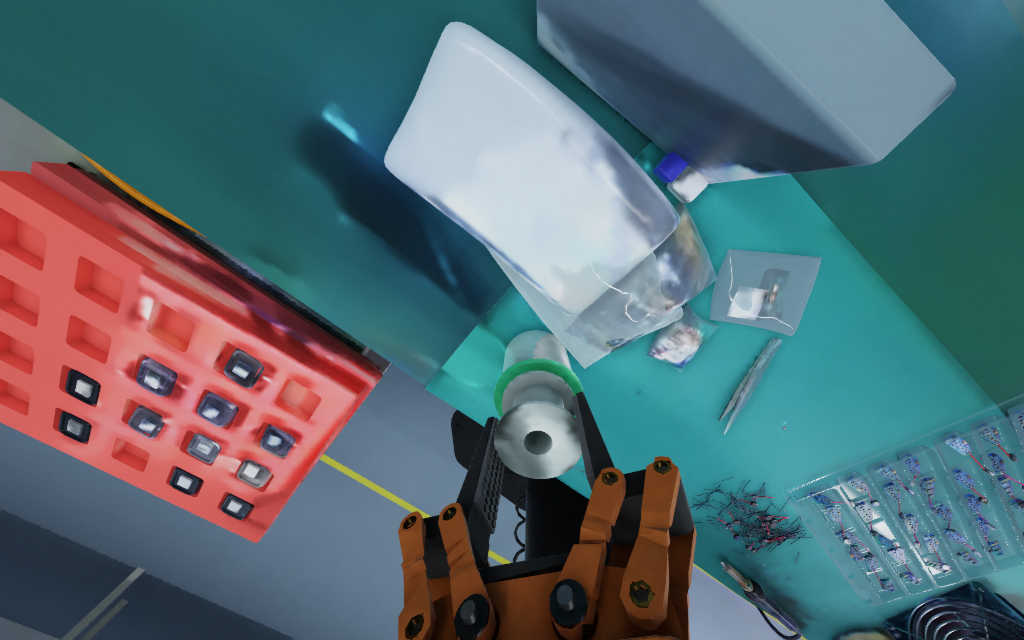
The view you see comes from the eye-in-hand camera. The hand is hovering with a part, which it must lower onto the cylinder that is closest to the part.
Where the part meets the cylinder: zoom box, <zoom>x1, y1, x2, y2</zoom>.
<zoom>430, 310, 610, 490</zoom>
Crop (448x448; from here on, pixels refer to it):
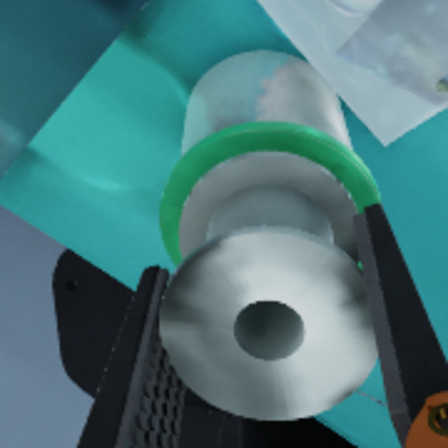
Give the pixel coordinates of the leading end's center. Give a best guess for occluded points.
(269, 233)
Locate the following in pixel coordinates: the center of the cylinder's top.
(270, 226)
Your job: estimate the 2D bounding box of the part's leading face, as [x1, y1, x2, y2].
[179, 151, 361, 310]
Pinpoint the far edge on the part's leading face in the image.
(271, 310)
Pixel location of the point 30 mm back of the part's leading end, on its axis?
(269, 303)
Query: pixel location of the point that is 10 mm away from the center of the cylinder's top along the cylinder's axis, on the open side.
(271, 248)
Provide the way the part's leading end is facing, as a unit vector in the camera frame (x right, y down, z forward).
[0.09, -0.28, 0.96]
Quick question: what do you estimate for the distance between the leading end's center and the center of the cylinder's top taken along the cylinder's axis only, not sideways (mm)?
10 mm
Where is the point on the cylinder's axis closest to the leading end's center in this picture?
(271, 248)
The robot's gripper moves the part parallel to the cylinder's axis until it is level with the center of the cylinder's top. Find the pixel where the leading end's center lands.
(269, 211)
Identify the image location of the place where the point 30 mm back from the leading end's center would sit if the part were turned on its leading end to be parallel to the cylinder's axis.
(271, 313)
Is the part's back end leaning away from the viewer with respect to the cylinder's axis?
no
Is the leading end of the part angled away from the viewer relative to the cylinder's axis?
yes
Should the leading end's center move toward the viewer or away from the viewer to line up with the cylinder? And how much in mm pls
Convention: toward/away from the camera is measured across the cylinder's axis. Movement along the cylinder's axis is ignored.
away, 5 mm
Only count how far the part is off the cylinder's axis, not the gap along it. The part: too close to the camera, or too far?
Too close
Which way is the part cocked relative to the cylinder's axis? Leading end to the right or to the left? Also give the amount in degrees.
right, 1°
